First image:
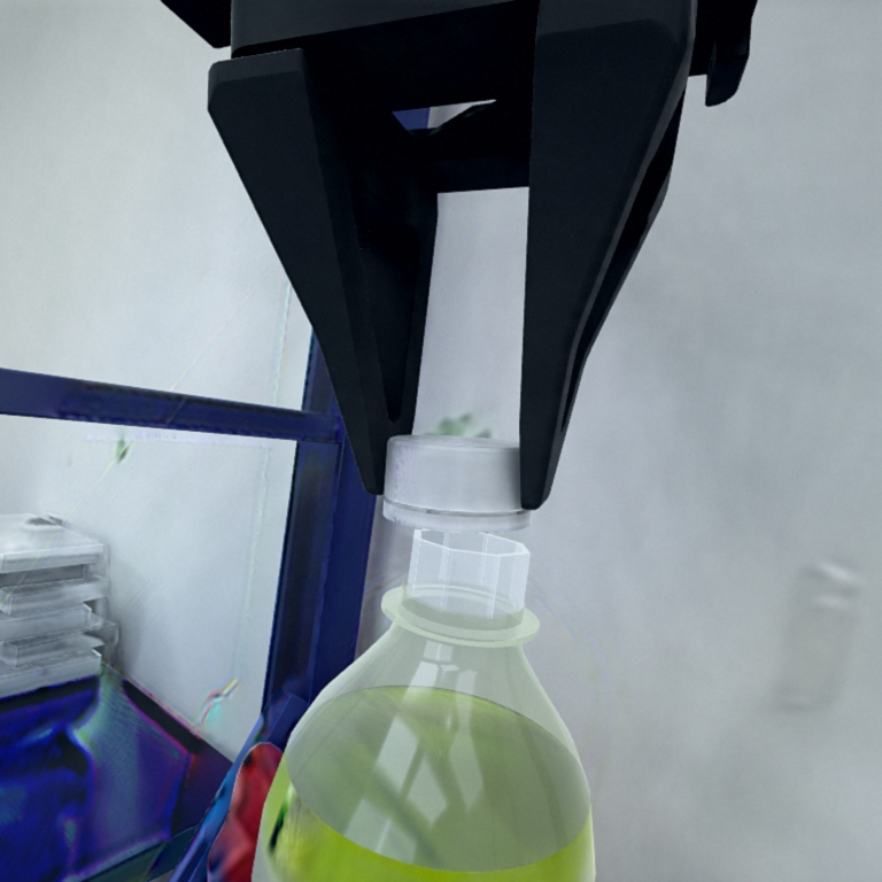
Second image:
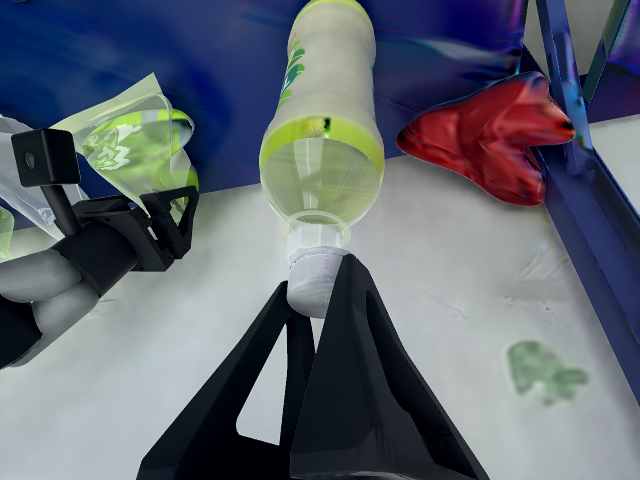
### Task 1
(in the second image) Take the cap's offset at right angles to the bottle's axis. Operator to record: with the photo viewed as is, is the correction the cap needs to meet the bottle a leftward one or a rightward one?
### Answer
Leftward

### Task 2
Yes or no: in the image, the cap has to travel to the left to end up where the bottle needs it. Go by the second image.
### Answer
Yes

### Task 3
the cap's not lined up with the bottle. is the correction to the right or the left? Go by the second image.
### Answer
to the left

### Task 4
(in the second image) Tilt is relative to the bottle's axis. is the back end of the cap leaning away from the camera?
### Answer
no

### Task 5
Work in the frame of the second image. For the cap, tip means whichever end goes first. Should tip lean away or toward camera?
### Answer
toward

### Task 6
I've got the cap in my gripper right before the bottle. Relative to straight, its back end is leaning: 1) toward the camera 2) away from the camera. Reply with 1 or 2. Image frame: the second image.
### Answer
1
